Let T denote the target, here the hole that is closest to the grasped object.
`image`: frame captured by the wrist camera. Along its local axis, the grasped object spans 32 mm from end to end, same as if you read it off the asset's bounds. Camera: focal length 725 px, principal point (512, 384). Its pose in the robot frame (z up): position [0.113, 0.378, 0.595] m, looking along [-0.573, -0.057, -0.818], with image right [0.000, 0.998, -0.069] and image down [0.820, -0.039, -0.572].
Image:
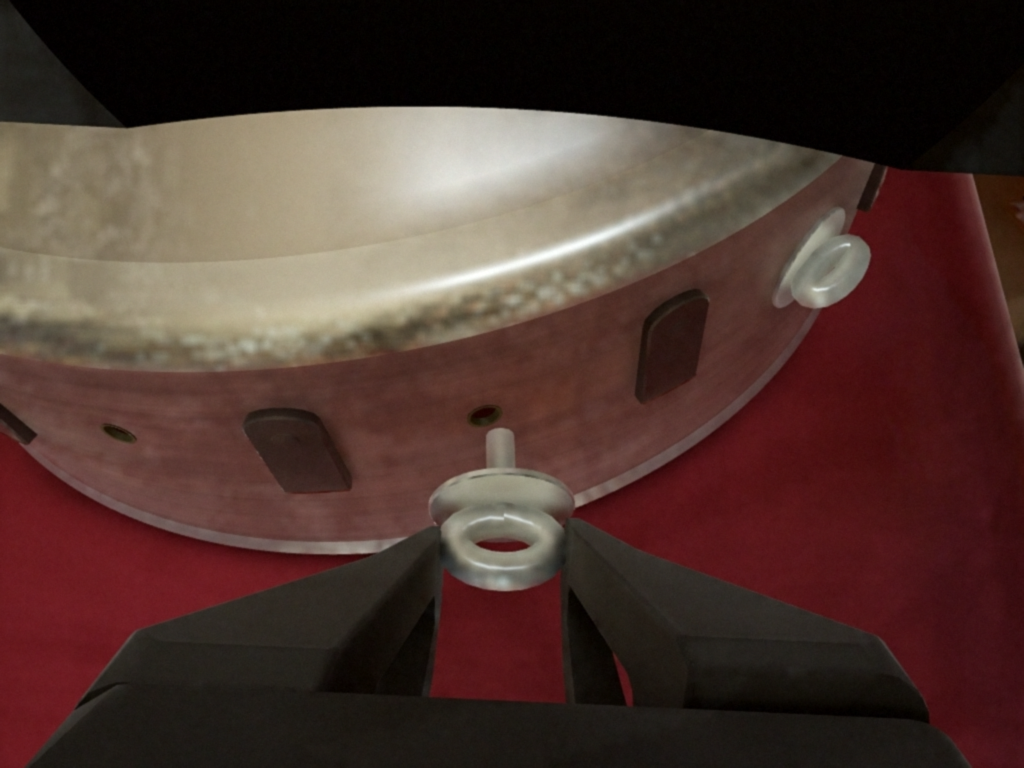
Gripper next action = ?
Swing the grasped object's rear end 12.5 degrees right and 3.1 degrees away from the camera, pivoting on its leading end. Shift the grasped object 1.9 mm left and 7.8 mm away from the camera. Then guide it straight in.
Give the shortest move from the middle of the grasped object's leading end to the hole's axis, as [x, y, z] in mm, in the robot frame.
[0.3, -1.5, -7.9]
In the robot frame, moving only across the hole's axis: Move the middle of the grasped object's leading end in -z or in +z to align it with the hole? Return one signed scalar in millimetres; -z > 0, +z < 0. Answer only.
7.9
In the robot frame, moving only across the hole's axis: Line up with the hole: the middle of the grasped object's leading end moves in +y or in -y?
-y
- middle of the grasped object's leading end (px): (500, 435)
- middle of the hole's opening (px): (485, 417)
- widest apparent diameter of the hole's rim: 29 px
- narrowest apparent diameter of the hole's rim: 15 px
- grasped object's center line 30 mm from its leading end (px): (503, 580)
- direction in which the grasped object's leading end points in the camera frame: [-0.03, -0.80, 0.60]
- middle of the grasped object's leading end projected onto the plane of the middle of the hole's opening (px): (488, 394)
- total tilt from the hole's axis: 12.8 degrees
